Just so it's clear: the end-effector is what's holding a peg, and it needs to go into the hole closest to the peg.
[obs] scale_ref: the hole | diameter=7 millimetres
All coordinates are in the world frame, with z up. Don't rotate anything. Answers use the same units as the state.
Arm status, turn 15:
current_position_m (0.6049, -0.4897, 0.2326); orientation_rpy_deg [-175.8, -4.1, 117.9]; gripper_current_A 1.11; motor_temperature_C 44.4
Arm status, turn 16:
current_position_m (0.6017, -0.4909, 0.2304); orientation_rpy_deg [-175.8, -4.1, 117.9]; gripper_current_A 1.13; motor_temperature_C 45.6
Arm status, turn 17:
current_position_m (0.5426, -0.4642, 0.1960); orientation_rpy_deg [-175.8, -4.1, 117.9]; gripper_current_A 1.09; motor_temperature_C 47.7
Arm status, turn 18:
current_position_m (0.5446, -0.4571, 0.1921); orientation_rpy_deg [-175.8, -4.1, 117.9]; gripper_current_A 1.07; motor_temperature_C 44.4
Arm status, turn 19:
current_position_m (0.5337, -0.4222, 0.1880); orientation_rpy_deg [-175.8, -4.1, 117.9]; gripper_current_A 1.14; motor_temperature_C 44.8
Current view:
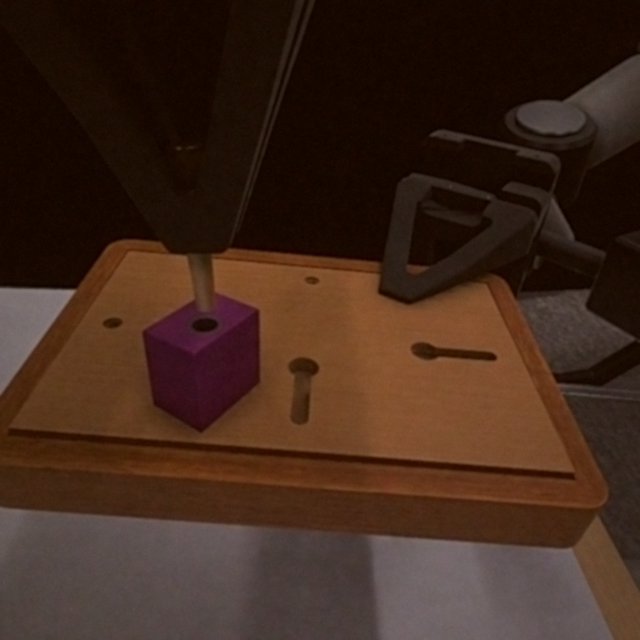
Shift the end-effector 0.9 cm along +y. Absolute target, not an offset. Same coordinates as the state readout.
(0.5337, -0.4132, 0.1880)

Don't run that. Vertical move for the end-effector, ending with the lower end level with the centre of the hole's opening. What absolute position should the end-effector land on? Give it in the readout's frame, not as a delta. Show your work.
Now at (0.5337, -0.4222, 0.1880)
Move by (0.0000, 0.0000, -0.0055)
x: 0.5337 + 0.0000 = 0.5337
y: -0.4222 + 0.0000 = -0.4222
z: 0.1880 - 0.0055 = 0.1825
Answer: (0.5337, -0.4222, 0.1825)
